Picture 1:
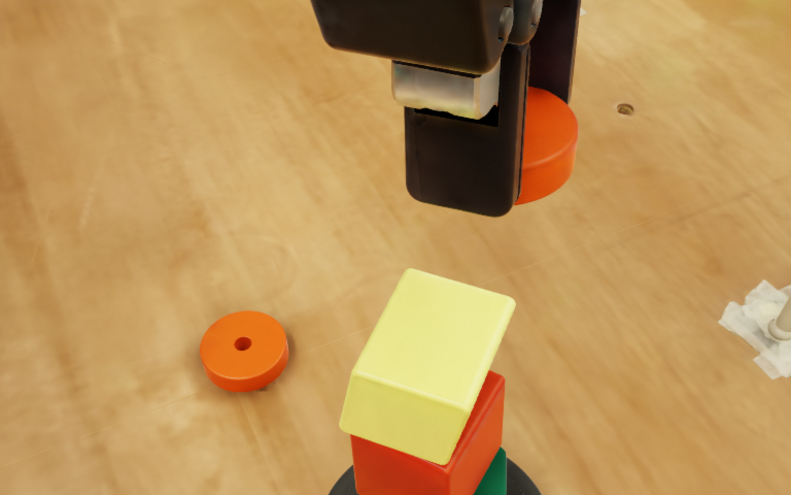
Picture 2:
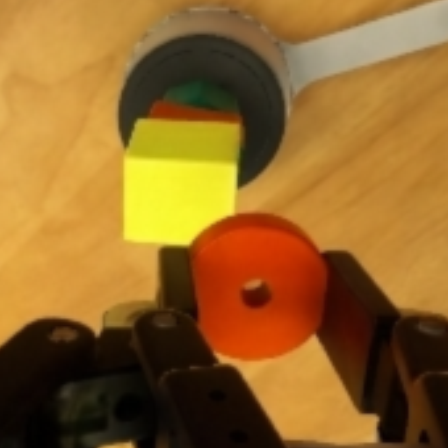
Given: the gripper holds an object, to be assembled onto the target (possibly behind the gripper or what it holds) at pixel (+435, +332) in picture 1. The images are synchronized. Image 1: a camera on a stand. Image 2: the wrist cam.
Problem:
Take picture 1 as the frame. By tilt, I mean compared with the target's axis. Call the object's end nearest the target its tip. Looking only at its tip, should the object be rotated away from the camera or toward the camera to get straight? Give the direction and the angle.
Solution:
Away from the camera, 8.3°
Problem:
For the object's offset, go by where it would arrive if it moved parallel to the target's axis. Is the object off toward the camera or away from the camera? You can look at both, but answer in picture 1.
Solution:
away from the camera
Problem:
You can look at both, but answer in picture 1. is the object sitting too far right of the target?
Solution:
yes
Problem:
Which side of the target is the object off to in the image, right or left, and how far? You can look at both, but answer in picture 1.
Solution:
Right, 11 mm
